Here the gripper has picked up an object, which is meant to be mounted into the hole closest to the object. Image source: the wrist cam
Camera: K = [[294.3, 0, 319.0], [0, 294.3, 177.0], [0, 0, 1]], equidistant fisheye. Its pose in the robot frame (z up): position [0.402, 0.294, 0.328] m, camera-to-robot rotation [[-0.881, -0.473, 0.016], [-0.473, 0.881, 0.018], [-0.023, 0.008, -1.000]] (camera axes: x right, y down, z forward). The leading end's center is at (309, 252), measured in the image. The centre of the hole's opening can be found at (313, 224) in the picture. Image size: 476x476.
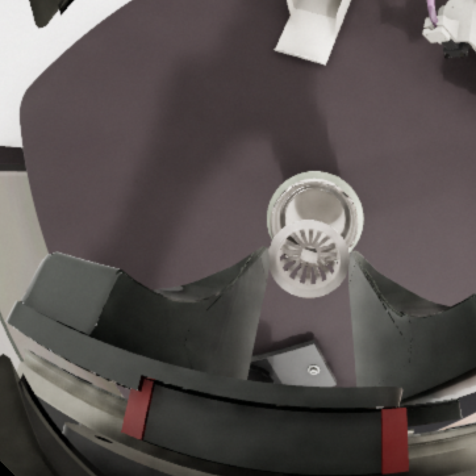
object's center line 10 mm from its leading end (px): (309, 257)
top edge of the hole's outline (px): (313, 182)
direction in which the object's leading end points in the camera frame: [0.02, 0.00, 1.00]

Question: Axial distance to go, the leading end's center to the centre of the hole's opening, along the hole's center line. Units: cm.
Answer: Can't tell exactly from nearly end-on: about 0.00 to 0.80 cm. A look from the side would settle it.
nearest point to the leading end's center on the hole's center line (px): (313, 224)
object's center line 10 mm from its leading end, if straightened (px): (308, 257)
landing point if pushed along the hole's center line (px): (309, 252)

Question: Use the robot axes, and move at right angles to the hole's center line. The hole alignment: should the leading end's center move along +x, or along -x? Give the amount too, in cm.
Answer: +x, 0.57 cm

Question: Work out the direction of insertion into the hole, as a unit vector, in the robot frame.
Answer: [0.00, 0.00, -1.00]

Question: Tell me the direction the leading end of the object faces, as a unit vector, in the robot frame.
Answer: [0.00, 0.01, -1.00]

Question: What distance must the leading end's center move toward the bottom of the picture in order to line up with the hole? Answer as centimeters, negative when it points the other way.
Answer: -1.61

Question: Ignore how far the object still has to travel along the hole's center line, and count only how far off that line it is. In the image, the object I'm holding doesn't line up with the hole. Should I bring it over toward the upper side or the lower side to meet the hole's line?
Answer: upper

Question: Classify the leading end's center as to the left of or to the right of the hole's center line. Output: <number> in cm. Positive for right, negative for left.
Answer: -0.22

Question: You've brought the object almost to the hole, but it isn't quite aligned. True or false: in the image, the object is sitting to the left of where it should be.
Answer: True
